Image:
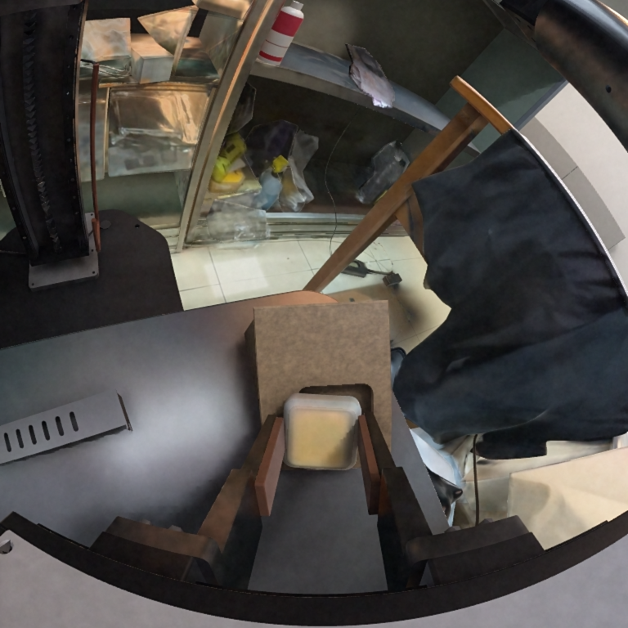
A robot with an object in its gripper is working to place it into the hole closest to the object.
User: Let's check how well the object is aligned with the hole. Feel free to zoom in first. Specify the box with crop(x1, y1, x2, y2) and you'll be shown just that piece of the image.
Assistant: crop(240, 340, 440, 540)
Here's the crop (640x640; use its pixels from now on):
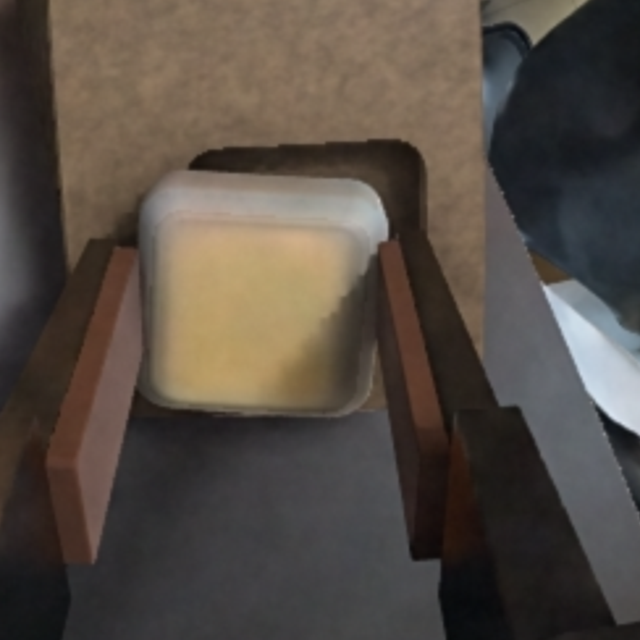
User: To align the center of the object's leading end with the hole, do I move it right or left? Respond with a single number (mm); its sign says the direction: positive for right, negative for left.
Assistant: 7
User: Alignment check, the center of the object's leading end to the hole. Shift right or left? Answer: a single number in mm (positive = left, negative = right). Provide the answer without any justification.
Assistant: -7
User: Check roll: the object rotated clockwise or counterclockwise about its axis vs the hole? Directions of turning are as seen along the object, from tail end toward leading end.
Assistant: Clockwise
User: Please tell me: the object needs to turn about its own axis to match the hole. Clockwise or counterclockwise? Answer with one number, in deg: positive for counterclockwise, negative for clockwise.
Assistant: 6
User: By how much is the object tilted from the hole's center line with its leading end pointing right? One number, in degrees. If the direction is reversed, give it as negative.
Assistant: 0
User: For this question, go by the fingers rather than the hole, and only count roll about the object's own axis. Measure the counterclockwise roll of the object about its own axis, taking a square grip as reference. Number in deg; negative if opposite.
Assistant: -6
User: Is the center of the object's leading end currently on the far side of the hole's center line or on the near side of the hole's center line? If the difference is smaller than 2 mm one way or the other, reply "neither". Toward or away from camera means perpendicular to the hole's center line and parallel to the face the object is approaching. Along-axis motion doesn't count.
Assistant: Far side
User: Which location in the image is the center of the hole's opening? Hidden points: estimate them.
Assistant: [308, 259]
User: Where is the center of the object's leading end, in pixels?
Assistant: [258, 283]
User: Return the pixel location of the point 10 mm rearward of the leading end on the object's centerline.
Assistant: [257, 308]
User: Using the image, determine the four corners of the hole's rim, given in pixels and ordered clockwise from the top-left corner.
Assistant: [181, 148], [425, 136], [428, 359], [195, 370]
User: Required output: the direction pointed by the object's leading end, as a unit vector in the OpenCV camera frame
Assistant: [0.04, 0.02, 1.00]
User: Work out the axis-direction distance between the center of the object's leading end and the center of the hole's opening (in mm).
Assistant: 1 mm
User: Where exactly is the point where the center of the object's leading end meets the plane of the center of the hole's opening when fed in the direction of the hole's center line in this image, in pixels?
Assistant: [259, 280]
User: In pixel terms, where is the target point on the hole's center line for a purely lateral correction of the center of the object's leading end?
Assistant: [308, 262]
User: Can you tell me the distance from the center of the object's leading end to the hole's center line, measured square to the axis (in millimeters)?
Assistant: 8 mm
